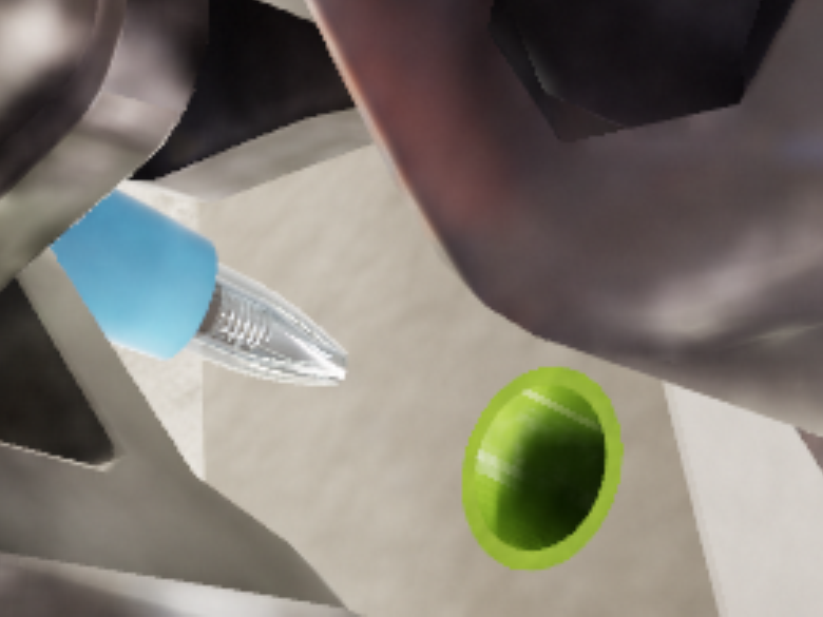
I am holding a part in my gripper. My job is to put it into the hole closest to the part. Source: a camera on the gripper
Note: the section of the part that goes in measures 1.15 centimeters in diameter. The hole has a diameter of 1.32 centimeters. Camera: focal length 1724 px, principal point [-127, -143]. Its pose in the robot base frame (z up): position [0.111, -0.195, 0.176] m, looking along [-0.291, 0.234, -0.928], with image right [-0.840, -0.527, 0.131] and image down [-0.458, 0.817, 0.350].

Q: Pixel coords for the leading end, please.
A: [337, 368]
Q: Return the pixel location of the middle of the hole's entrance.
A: [538, 466]
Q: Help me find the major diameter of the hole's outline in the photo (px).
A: 170 px
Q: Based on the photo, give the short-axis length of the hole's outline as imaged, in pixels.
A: 127 px
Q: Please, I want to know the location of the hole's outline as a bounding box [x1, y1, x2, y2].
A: [475, 384, 606, 551]
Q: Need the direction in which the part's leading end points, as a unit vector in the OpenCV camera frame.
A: [0.89, 0.43, 0.15]
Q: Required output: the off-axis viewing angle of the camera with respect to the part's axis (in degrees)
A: 61.4°
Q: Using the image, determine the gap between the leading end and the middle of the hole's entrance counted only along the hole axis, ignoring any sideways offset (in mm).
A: 22 mm
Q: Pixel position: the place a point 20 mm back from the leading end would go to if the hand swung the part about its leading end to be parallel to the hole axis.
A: [122, 263]
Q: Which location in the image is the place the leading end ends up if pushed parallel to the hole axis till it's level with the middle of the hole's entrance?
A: [553, 473]
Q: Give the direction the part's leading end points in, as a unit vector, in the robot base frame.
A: [-0.99, -0.08, 0.13]
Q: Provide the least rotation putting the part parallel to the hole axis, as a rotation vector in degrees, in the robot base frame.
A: [0, -7, -4]
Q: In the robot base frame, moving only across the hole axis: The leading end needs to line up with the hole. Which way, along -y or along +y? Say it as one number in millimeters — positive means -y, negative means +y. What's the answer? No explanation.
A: -1
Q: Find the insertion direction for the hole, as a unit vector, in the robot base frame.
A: [-1.00, 0.00, 0.00]
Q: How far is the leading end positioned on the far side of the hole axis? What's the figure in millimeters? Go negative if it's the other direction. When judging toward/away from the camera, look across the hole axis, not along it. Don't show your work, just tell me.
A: -2
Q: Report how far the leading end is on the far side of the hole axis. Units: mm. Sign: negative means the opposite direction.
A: -2
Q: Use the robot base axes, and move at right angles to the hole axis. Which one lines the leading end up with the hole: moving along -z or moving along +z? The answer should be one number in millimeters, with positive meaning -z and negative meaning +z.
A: 2
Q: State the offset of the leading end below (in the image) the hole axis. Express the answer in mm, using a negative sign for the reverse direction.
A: 0
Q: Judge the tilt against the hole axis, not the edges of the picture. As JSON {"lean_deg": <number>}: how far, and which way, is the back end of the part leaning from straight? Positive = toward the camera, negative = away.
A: {"lean_deg": -8.6}
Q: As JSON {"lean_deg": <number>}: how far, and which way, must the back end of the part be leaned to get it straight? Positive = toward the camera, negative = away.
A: {"lean_deg": 8.6}
